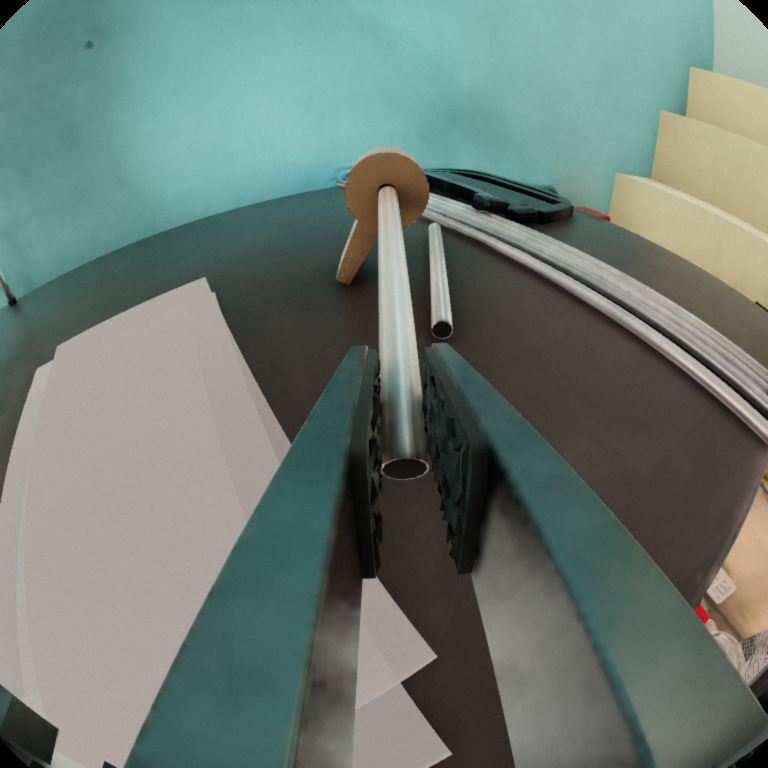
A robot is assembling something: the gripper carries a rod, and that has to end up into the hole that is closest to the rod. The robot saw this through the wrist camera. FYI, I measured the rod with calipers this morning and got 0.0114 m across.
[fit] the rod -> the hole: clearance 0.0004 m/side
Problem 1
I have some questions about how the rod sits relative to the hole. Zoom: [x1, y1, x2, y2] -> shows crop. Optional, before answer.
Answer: [340, 150, 440, 250]
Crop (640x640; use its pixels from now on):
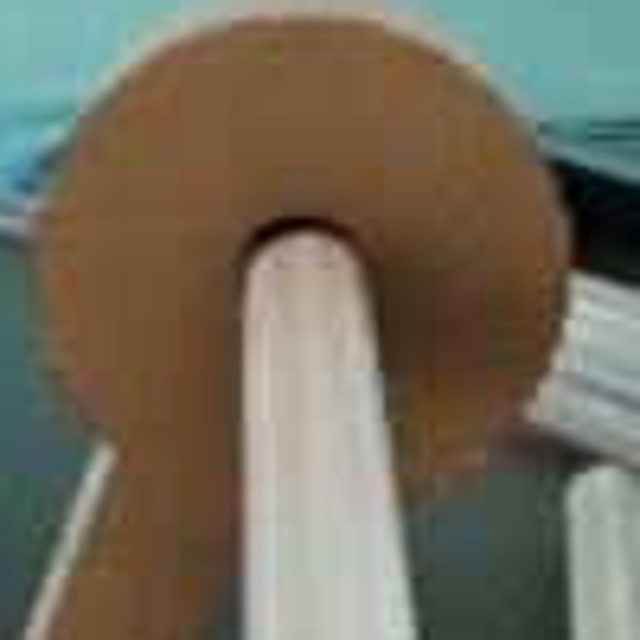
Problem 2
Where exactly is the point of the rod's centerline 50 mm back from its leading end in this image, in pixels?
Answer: [320, 501]
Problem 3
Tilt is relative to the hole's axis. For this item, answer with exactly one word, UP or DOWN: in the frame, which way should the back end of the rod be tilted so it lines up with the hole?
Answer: UP
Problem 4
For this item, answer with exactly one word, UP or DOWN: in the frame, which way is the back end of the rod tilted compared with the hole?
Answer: DOWN
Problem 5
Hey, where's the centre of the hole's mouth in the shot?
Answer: [300, 275]
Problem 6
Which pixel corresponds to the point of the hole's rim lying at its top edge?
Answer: [300, 214]
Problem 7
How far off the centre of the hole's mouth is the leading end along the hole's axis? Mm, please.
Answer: Unclear when looking along the axis: about 0 to 22 mm. A side view would help.
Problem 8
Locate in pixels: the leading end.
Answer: [305, 286]
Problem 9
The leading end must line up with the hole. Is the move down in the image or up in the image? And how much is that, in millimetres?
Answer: Up, 0.2 mm
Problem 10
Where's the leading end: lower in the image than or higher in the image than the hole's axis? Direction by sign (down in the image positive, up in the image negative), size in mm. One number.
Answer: +0.2
